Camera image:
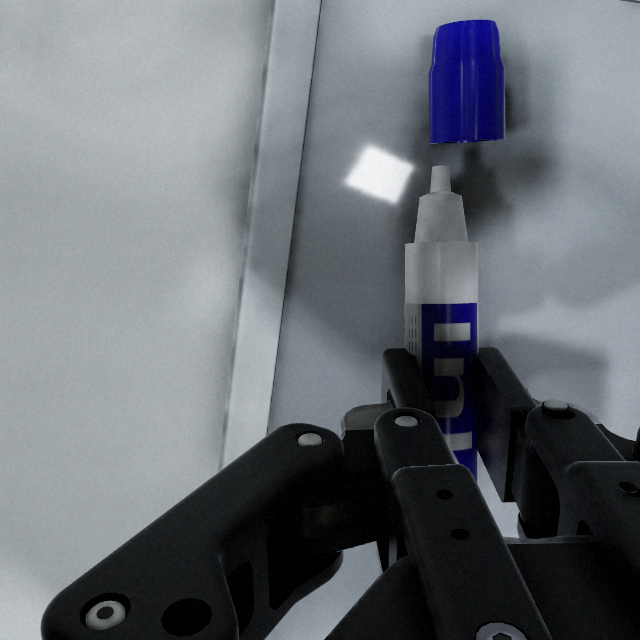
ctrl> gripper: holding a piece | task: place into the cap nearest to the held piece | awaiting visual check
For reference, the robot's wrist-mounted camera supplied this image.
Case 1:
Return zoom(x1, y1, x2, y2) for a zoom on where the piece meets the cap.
zoom(320, 60, 550, 290)
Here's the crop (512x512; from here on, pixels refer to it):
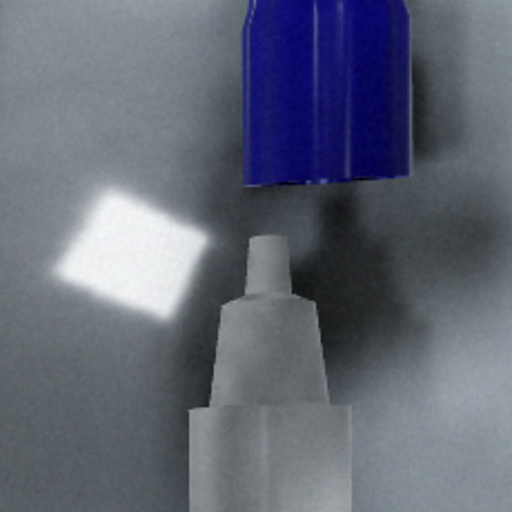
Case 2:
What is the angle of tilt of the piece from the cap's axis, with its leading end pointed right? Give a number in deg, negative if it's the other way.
0.5
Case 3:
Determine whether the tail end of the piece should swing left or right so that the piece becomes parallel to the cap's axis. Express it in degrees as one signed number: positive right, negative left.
0.5
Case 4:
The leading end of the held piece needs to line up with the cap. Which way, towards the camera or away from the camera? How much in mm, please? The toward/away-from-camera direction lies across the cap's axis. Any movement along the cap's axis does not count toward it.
Hard to tell from this view: somewhere between 10.0 mm towards and 19.0 mm away. A closer look or another angle would help.
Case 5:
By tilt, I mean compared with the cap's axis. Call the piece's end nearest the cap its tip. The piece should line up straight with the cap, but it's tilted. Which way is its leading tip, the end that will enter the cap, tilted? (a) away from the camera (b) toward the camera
a
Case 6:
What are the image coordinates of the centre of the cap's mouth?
(327,181)
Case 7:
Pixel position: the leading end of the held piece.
(268,238)
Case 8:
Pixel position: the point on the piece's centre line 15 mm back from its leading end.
(268,377)
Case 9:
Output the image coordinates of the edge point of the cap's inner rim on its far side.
(325,183)
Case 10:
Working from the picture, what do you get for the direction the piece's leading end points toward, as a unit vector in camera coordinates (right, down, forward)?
[-0.01, -1.00, -0.06]
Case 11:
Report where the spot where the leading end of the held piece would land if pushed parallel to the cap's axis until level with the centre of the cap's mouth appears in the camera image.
(267,182)
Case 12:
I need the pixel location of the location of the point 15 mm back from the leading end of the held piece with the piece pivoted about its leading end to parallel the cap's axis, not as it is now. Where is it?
(270,376)
